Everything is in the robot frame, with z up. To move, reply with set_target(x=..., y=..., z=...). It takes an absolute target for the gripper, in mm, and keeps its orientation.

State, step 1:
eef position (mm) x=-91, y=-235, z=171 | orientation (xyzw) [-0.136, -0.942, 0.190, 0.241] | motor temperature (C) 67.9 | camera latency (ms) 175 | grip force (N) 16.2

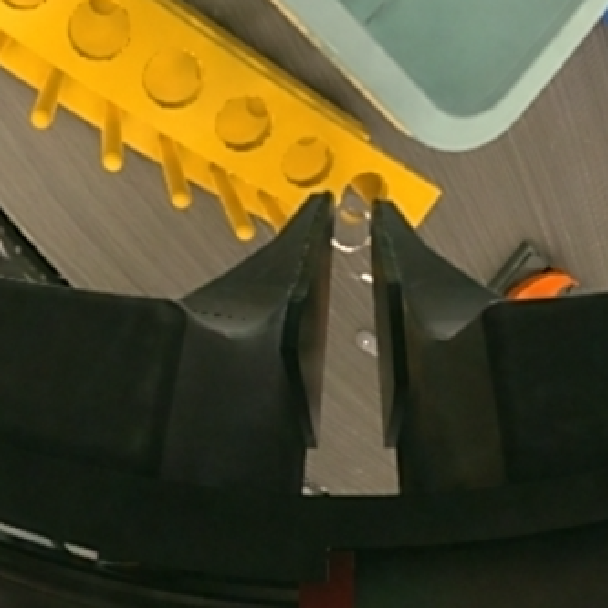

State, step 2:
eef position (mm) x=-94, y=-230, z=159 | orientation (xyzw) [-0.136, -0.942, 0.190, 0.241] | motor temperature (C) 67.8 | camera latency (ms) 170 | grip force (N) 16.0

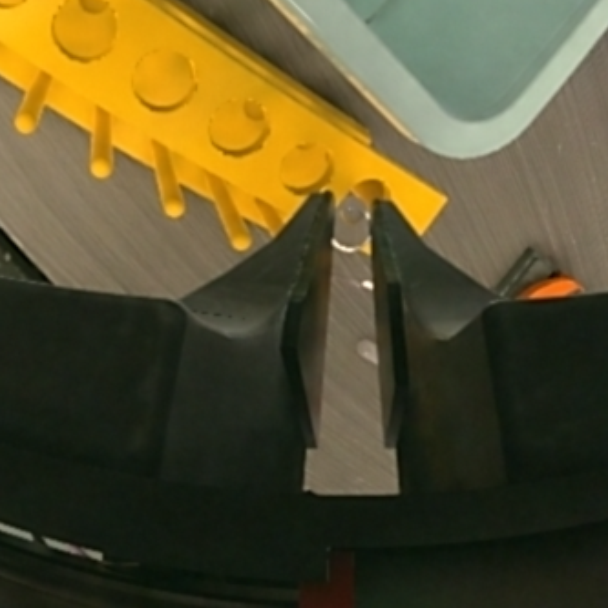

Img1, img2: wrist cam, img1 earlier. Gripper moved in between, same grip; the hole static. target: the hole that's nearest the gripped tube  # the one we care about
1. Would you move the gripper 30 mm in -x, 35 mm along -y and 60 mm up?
set_target(x=-124, y=-265, z=219)
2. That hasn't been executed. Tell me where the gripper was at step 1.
x=-91, y=-235, z=171
